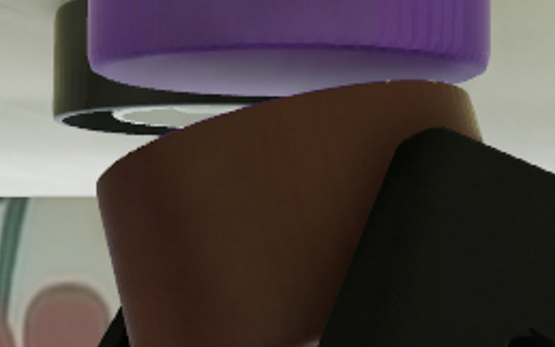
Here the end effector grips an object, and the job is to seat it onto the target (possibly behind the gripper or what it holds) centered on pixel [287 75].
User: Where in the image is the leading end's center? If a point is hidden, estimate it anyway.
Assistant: (282, 144)

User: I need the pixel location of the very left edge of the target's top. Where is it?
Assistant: (88, 75)

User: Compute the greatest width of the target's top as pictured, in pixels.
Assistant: 396 px

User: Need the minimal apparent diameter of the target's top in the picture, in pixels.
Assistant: 49 px

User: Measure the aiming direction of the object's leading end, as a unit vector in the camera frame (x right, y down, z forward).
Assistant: [-0.23, -0.95, 0.21]

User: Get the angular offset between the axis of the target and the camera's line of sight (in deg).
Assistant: 83°

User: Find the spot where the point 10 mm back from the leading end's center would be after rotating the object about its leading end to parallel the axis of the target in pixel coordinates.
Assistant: (281, 275)

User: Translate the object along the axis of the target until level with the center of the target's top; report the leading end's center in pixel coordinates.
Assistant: (283, 71)

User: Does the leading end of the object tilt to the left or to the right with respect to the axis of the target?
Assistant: Left

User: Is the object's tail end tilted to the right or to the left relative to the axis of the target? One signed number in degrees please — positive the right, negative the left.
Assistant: 14

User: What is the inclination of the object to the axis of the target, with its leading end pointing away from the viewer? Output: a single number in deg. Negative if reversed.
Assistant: 8

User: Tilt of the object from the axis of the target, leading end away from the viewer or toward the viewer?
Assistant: Away

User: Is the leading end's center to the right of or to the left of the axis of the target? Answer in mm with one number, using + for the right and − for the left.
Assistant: -0.4

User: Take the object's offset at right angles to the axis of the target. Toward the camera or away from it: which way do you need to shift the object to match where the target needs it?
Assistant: Away

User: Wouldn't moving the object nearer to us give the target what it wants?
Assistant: No

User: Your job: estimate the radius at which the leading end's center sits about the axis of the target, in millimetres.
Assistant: 2.9 mm
